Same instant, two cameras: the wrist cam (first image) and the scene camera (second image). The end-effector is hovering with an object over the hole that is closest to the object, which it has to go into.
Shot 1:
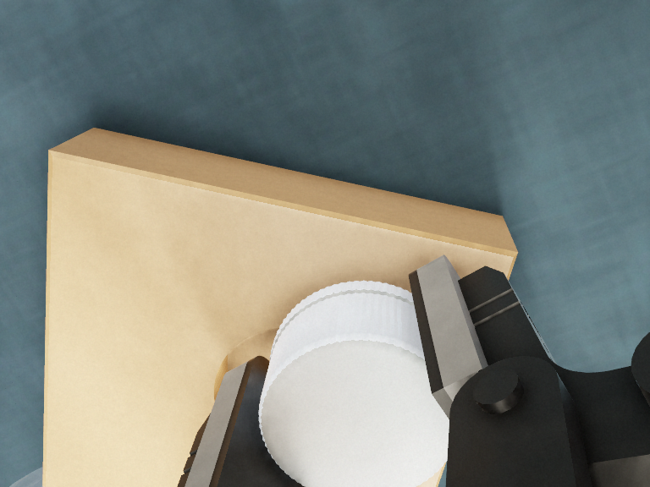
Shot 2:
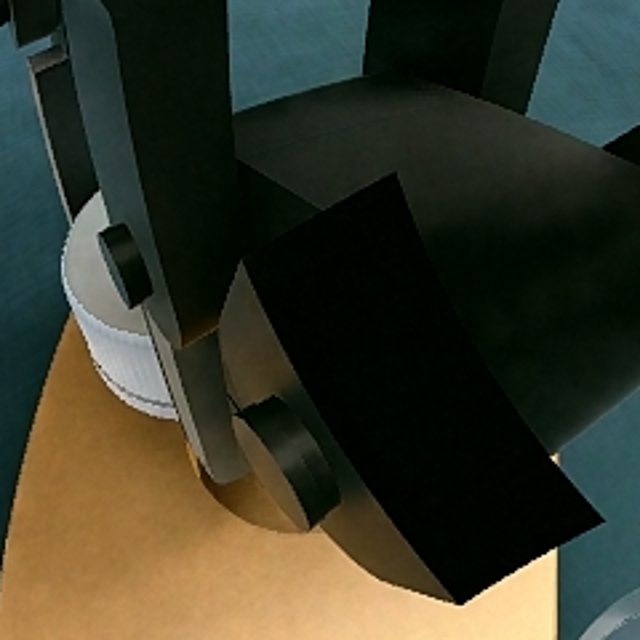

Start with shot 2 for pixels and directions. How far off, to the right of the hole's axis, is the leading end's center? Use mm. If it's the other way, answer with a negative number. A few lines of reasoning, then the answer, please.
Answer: Leading end at (203, 315), hole at (304, 412)
Gap along the axis ≈ 5.8 mm
Pushed straight in, it lands at (208, 337)
Its miss has a component of 88.4 px left
Scale that way ≈ 6.96 px/mm
Offset = 88.4 / 6.96 = 12.7 mm
So: -12.7
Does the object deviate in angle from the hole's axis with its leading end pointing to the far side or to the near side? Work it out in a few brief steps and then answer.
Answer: If it were straight, the object would be seen about 34° from end-on
It's seen about 38° from end-on
Its rear end leans 38 - 34 = 4° to the far side, so its leading end points to the near side
So: Near side
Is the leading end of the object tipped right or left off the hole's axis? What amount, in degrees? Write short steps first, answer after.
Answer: Leading end at (203, 315)
10 mm back along its center line: (197, 267)
If it were straight, that would be at (196, 271)
The difference has a component of 1.1 px right
At about 7.93 px/mm, that's 1.1 / 7.93 = 0.1 mm
Its rear end leans asin(0.1 / 10) = 1° that way, so its leading end points left
So: Left, 1°
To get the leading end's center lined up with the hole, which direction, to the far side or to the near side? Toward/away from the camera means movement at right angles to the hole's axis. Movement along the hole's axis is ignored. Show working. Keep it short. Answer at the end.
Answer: Shot 2: leading end at (203, 315), hole at (304, 412)
Shot 1: leading end at (362, 360), hole at (298, 402)
Let g be the gap along the axis, d the offset away from shot 2's camera, and s the offset to the right in shot 2
s ≈ -12.7 mm
In shot 2 it looks 12.8 mm out along the axis: 0.4 g + 0.9 d + 0.17 s = 12.8
In shot 1 it looks -9.6 mm out along the axis: 0.61 g - 0.25 d + 0.75 s = -9.6
Solving: g = 5.7 mm, d = 14.1 mm
So: Near side
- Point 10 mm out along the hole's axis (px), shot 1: (290, 435)
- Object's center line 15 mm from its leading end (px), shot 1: (363, 414)
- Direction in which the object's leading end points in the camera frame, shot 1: [0.04, -0.39, 0.92]
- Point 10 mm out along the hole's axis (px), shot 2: (306, 380)
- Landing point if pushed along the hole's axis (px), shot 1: (363, 343)
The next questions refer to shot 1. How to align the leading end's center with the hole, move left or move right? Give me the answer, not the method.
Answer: Left
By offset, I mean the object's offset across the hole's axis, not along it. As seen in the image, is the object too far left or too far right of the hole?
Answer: Too far right
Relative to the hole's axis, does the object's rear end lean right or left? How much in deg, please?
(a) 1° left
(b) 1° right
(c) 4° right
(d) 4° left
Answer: c
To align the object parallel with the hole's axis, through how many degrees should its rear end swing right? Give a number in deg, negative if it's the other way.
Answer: -4
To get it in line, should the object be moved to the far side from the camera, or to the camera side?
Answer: To the far side from the camera, 15.9 mm.
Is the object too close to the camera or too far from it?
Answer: Too close
